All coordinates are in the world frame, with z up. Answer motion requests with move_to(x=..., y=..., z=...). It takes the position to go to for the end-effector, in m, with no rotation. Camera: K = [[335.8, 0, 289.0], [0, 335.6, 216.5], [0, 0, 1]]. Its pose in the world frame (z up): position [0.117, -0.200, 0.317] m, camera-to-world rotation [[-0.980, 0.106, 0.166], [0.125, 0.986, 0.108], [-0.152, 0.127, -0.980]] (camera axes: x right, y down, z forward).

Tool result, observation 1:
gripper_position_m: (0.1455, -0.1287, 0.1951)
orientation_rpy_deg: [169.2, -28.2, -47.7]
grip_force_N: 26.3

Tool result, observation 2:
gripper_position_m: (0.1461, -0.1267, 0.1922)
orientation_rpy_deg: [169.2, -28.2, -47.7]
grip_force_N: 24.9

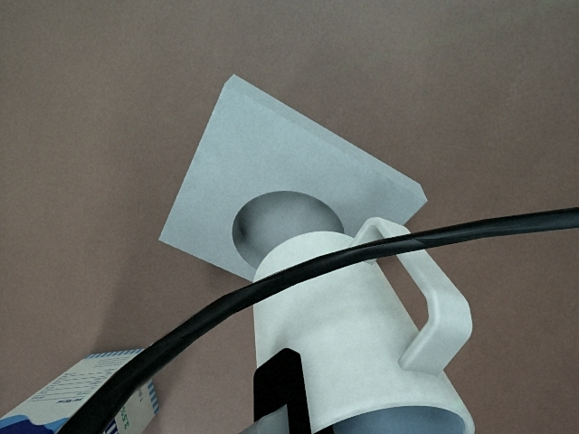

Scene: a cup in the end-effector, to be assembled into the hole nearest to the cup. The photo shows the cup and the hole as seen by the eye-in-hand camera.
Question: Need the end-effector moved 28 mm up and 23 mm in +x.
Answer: move_to(x=0.1691, y=-0.1267, z=0.2202)

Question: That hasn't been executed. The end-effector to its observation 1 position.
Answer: move_to(x=0.1455, y=-0.1287, z=0.1951)

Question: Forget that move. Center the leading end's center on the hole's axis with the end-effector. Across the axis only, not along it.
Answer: move_to(x=0.1646, y=-0.1351, z=0.1964)
